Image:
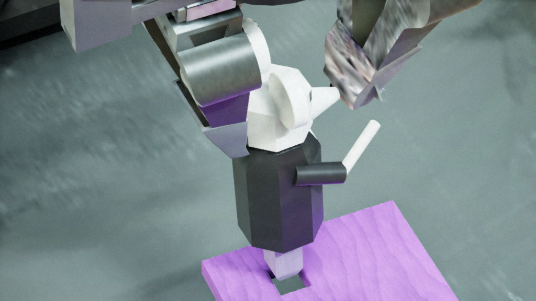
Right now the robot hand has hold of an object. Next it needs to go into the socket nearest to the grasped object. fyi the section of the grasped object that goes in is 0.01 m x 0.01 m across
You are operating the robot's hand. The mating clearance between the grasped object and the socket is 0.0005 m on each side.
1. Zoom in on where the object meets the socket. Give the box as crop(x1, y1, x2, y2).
crop(210, 161, 350, 301)
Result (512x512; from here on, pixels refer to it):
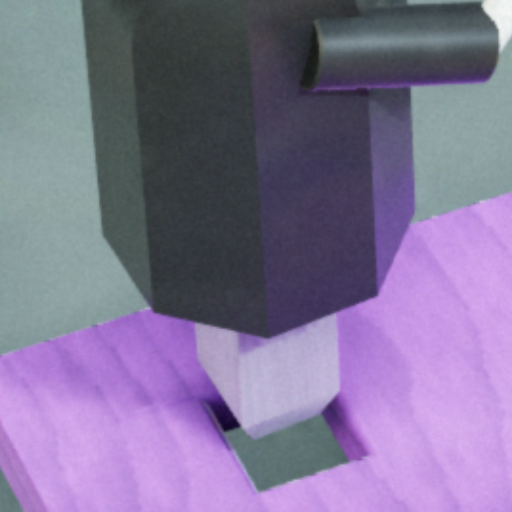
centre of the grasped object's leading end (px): (270, 402)
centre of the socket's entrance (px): (289, 425)
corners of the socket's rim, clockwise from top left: (205, 398), (320, 361), (373, 451), (257, 490)
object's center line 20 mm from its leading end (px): (261, 255)
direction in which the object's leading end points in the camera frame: [0.05, 0.71, 0.70]
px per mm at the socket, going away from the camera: 8.4
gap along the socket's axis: 2 mm
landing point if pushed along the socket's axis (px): (269, 414)
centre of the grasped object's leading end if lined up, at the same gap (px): (289, 413)

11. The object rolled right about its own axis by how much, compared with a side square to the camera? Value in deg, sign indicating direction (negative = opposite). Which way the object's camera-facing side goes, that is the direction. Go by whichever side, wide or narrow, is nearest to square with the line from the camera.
23

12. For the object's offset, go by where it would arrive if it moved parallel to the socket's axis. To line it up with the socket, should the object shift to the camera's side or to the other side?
the camera's side

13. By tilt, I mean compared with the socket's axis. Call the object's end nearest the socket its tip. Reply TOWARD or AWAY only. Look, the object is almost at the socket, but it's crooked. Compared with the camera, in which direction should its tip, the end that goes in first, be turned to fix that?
AWAY

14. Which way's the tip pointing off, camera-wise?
Toward the camera.

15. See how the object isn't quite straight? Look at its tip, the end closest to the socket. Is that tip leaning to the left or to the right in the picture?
Right

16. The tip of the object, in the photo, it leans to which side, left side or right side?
right

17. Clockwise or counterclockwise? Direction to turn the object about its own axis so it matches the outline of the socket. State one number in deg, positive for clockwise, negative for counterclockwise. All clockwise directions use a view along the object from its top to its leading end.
2
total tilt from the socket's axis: 5 degrees
